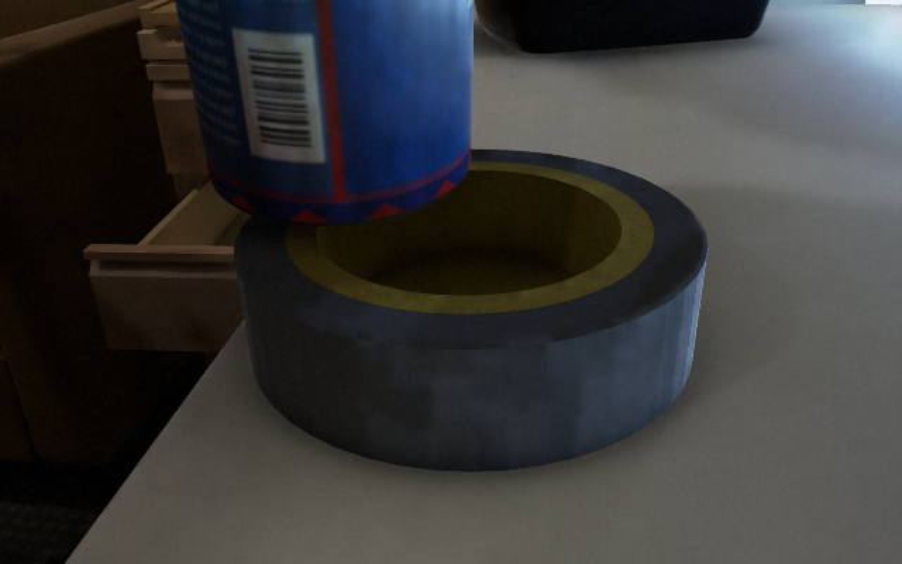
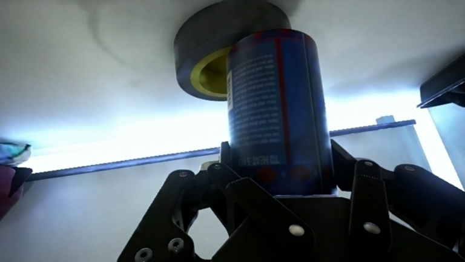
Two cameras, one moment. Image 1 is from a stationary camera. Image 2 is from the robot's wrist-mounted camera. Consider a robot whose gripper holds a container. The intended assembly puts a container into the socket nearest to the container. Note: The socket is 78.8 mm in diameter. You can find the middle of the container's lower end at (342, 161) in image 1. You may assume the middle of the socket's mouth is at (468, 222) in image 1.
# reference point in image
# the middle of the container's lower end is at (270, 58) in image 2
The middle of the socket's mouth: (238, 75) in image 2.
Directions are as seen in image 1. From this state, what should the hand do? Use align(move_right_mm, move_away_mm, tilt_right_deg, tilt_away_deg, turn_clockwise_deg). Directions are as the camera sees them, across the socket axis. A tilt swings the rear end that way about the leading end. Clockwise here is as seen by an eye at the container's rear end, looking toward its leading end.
align(33.4, -27.5, -1, 8, 0)
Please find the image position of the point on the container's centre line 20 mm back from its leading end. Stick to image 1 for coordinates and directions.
(336, 94)
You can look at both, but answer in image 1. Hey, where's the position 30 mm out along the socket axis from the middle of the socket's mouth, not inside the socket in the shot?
(466, 109)
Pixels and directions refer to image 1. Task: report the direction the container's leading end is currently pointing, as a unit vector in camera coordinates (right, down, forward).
[0.00, 0.81, 0.58]
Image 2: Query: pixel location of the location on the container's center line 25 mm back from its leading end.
(272, 86)
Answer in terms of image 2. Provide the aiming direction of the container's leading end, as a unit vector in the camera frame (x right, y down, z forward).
[-0.03, -0.97, 0.24]
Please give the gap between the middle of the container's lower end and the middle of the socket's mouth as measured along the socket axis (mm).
8.8
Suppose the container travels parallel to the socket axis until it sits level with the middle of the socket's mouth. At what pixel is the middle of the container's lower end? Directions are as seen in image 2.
(268, 49)
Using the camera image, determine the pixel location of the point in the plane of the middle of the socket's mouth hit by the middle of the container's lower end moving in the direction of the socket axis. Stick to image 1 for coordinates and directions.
(344, 190)
